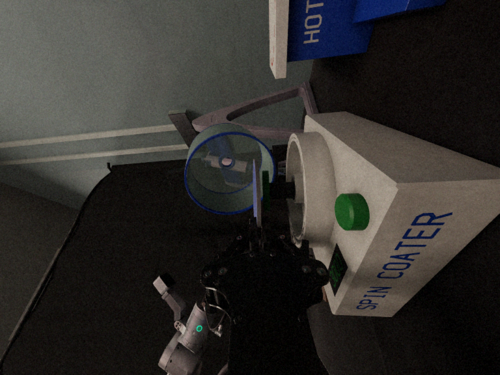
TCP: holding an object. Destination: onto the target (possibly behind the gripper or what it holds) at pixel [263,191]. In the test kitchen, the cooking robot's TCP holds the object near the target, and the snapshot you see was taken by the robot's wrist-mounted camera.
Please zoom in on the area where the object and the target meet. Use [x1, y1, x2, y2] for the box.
[200, 110, 330, 240]
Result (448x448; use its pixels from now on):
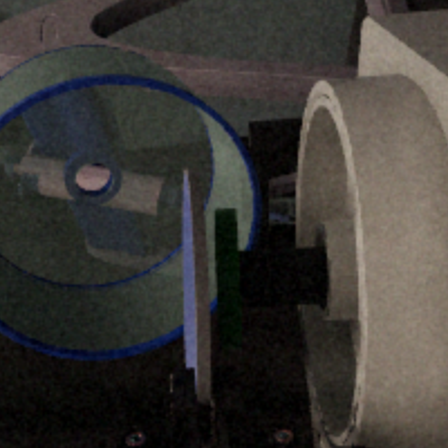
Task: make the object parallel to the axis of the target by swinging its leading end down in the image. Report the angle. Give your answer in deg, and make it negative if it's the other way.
-1
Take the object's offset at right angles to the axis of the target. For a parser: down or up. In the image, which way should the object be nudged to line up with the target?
up
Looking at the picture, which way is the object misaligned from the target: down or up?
Down
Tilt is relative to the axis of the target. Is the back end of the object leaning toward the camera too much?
Yes
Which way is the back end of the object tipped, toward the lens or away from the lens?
Toward the lens
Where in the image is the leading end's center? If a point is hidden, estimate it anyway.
(198, 313)
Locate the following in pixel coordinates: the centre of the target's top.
(218, 279)
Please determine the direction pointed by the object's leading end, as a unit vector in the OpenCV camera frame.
[1.00, -0.03, 0.01]
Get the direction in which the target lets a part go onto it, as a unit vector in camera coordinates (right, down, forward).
[0.99, -0.04, -0.11]
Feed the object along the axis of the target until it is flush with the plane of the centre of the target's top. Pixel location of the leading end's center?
(219, 312)
